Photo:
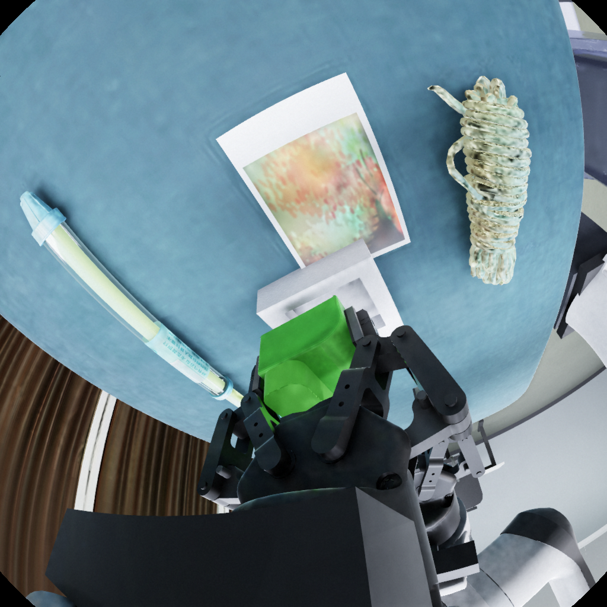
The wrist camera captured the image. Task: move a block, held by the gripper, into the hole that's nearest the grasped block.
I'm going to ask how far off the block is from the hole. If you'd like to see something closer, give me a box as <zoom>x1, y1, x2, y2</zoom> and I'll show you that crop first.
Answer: <zoom>120, 230, 420, 530</zoom>
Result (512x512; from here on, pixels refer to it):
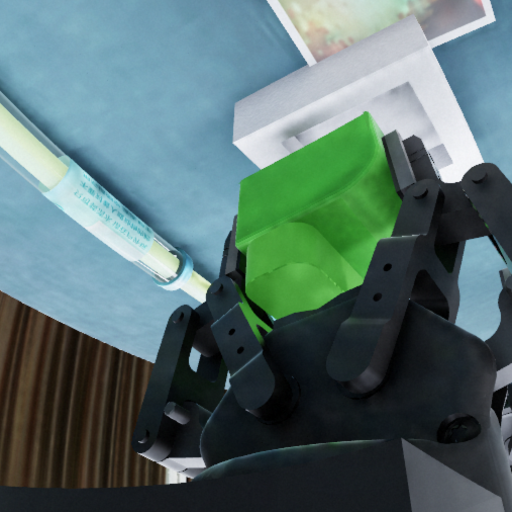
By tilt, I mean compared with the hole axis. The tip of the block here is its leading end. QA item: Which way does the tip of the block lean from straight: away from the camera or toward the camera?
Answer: The tip leans 11° away from the camera.
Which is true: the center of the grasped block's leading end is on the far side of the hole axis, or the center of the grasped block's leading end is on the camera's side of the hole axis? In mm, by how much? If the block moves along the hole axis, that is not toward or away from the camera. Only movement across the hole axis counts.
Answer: Camera's side, 9.0 mm
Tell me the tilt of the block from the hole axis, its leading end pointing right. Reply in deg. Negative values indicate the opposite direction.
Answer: -1
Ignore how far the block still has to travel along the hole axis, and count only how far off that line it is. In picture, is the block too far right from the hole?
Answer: No
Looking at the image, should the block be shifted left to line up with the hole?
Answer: No
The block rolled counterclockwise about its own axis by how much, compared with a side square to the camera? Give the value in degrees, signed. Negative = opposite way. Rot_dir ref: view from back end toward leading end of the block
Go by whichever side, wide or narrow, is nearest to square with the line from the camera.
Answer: 23
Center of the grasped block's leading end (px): x=339, y=195
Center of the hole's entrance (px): x=373, y=153
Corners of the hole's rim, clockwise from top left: x=280, y=142, x=408, y=80, x=453, y=163, x=344, y=209
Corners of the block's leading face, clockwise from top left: x=238, y=181, x=367, y=109, x=430, y=205, x=316, y=261
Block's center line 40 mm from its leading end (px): x=350, y=263
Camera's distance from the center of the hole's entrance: 23.5 cm
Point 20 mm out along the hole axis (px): x=380, y=185
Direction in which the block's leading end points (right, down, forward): [-0.06, -0.53, 0.84]
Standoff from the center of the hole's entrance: 27.9 mm
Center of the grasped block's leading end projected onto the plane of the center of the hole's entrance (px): x=332, y=149
